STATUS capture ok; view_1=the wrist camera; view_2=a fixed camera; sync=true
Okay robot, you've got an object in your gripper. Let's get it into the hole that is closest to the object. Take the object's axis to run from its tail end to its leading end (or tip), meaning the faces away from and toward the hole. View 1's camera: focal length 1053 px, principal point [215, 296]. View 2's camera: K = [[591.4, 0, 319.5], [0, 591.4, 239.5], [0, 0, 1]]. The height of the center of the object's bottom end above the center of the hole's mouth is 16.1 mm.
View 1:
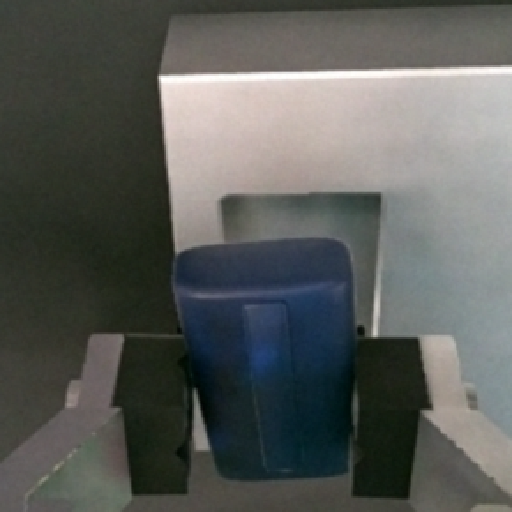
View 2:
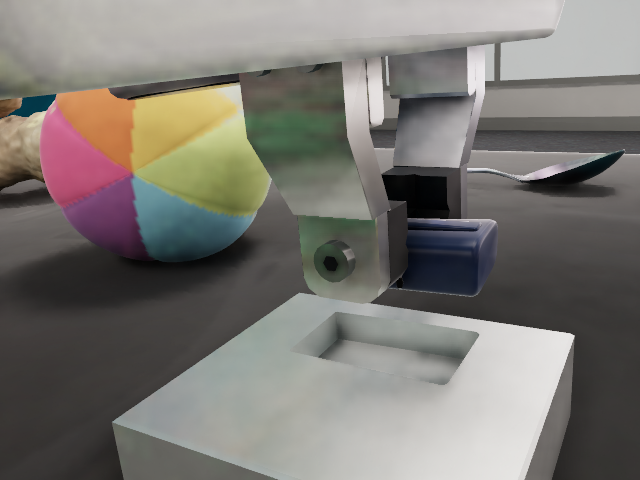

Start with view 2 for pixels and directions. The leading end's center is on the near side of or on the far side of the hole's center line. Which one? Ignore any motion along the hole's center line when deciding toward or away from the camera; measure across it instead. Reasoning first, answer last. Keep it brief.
View 2: leading end at [406, 275], hole at [384, 342]
View 1: leading end at [272, 337], hole at [301, 294]
Let g be the gap along the axis, d the offset away from view 2's camera, and s the offset to the right in view 2
s ≈ 5.8 mm
In view 2 it looks 15.3 mm out along the axis: 0.89 g + 0.46 d - 0.01 s = 15.3
In view 1 it looks -4.5 mm across the axis (right is positive): -0.92 d - 0.4 s = -4.5
Solving: g = 16.0 mm, d = 2.4 mm
Answer: far side
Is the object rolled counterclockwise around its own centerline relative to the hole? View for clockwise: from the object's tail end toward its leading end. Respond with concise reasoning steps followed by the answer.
Across its leading end, its midline runs from [334, 268] to [487, 283]
Matched to the hole, that would run from [336, 267] to [485, 285]
So it's rolled about 4° counterclockwise
Answer: yes
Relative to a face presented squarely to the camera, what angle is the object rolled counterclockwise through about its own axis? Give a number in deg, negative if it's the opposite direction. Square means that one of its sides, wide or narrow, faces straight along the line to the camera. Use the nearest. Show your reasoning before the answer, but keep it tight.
Across its leading end, its midline runs from [334, 268] to [487, 283]
Square to the camera, that would run from [327, 277] to [488, 274]
So it's rolled about 19° clockwise
Answer: -19
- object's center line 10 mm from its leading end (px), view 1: [271, 381]
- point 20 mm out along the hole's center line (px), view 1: [303, 375]
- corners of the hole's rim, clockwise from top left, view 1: [215, 194], [387, 191], [377, 382], [228, 383]
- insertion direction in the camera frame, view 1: [0.05, -0.62, 0.79]
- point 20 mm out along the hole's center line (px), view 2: [380, 264]
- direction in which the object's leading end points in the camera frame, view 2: [0.07, 0.95, 0.29]
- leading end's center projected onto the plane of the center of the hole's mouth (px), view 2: [408, 337]
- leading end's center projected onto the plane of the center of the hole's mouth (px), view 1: [273, 274]
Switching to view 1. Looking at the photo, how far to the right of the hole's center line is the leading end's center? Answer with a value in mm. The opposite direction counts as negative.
-4.6
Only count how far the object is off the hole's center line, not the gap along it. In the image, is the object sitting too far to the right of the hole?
No
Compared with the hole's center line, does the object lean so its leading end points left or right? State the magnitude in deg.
0 deg
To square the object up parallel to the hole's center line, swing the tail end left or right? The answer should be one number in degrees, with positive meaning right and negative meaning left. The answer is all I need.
0
